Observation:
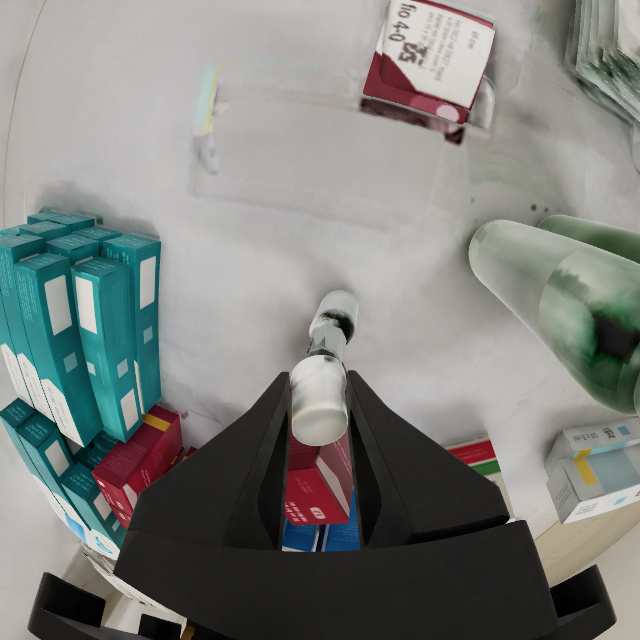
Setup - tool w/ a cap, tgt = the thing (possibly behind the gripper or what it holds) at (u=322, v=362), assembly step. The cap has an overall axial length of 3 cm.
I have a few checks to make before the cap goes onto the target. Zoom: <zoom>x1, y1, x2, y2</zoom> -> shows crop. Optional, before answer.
<zoom>250, 290, 400, 440</zoom>
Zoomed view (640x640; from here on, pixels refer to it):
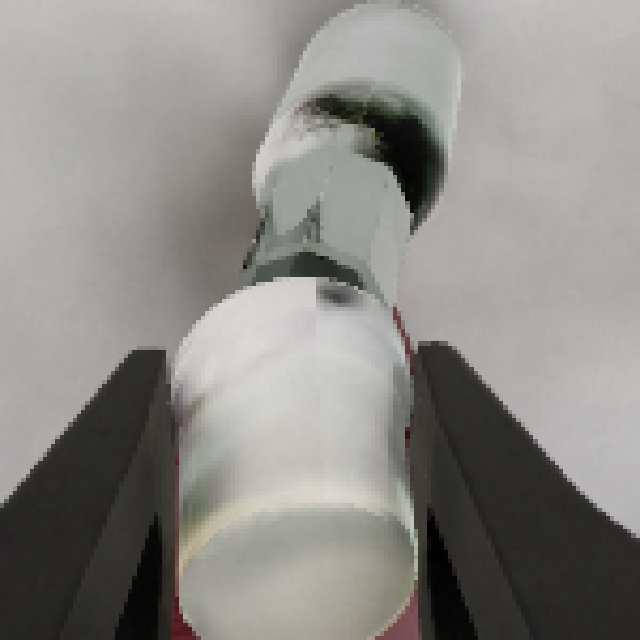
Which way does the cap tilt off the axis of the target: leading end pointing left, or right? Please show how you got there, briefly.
Leading end at (288, 370)
20 mm back along its center line: (293, 508)
If it were straight, that would be at (245, 504)
The difference has a component of 47.2 px right
At about 12.47 px/mm, that's 47.2 / 12.47 = 3.8 mm
Its tail end leans asin(3.8 / 20) = 11° that way, so its leading end points left
So: Left
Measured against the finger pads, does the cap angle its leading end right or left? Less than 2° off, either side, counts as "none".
none
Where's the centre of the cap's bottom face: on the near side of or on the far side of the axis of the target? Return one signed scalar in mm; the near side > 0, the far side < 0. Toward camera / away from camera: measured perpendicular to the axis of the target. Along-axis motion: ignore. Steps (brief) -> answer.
Leading end at (288, 370), target at (308, 310)
Gap along the axis ≈ 16.8 mm
Pushed straight on, it lands at (315, 281)
Its miss has a component of 30.3 px to the near side
Scale that way ≈ 8.15 px/mm
Offset = 30.3 / 8.15 = 3.7 mm
So: +3.7
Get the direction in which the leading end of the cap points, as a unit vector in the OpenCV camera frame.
[-0.03, -0.40, 0.92]
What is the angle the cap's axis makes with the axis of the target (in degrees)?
11°
